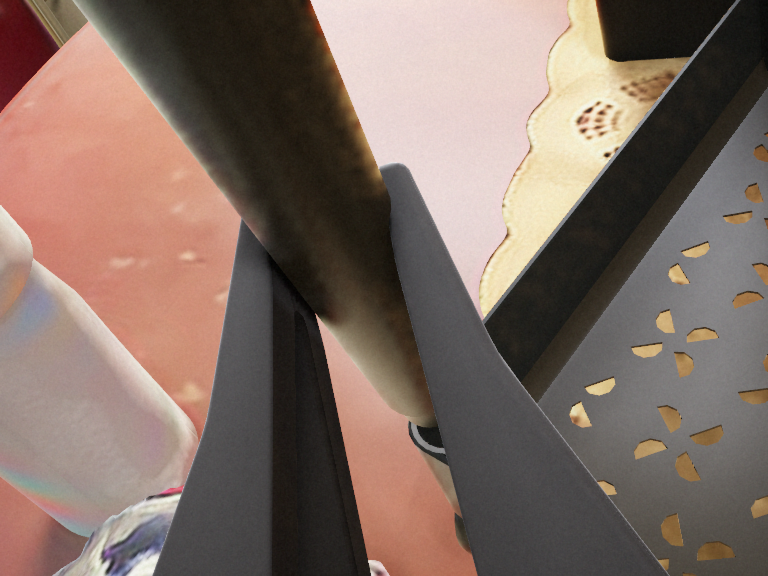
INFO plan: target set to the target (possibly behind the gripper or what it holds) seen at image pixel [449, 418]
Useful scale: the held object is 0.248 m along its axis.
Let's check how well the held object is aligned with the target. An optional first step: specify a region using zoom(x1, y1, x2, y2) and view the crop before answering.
zoom(320, 240, 600, 520)
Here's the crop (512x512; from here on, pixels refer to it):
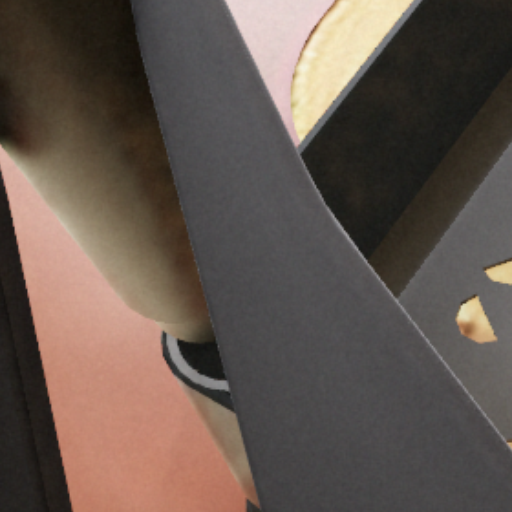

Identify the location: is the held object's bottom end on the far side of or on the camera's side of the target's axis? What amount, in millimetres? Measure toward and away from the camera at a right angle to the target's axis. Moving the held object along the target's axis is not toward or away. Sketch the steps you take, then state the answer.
Lower end at (201, 287), target at (236, 326)
Gap along the axis ≈ 4.7 mm
Pushed straight in, it lands at (210, 308)
Its miss has a component of 27.4 px away from the camera
Scale that way ≈ 7.0 px/mm
Offset = 27.4 / 7.0 = 3.9 mm
Answer: 3.9 mm to the far side

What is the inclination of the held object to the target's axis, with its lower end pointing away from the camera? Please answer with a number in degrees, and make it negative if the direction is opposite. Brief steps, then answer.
If it were straight, the held object would be seen about 35° from end-on
It's seen about 16° from end-on
Its upper end leans 35 - 16 = 19° towards the camera, so its lower end points away from the camera
Answer: 19

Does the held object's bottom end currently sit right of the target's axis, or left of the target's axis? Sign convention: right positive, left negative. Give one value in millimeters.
-1.9
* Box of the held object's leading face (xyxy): [144, 232, 257, 343]
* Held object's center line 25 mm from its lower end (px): (167, 228)
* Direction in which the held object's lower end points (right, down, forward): [0.19, 0.36, 0.92]
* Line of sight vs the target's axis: 34 deg
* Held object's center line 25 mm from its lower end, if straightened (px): (144, 163)
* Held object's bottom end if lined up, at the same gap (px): (227, 305)
